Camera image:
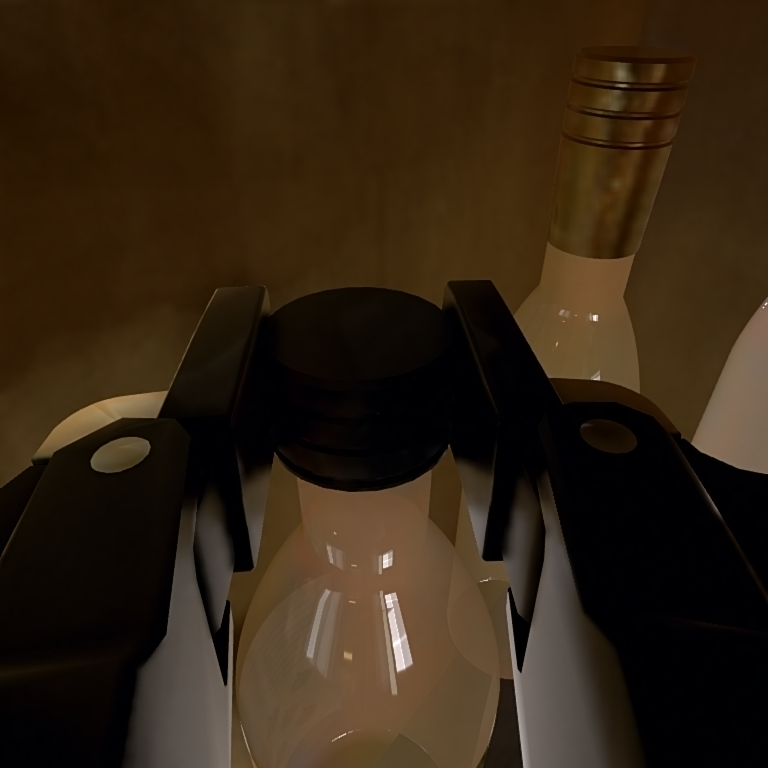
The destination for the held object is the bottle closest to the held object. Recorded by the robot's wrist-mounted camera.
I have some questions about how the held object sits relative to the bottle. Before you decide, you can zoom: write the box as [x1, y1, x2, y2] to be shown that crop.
[200, 200, 600, 600]
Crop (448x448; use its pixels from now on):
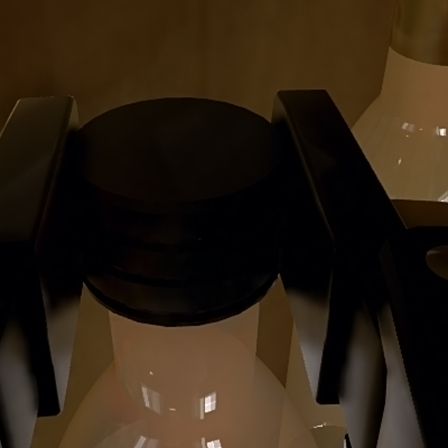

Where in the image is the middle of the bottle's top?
(184, 302)

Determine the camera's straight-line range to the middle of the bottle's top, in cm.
10.7 cm

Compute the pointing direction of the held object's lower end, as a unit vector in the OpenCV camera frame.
[0.00, 0.82, 0.57]

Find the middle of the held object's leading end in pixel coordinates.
(180, 255)

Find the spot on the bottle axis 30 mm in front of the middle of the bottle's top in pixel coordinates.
(180, 146)

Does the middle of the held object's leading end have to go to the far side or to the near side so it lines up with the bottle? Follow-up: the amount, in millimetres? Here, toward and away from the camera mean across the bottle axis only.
Far side, 4.8 mm

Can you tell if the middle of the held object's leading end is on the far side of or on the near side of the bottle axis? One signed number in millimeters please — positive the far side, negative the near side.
-4.8

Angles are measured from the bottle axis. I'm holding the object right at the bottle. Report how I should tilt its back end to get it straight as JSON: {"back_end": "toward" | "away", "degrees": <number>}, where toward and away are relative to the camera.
{"back_end": "toward", "degrees": 2}

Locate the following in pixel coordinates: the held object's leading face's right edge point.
(281, 252)

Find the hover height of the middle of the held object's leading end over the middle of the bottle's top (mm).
14.3 mm

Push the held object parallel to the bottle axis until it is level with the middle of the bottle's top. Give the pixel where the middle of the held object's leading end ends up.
(182, 323)

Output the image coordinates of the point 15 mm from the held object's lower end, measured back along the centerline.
(177, 167)
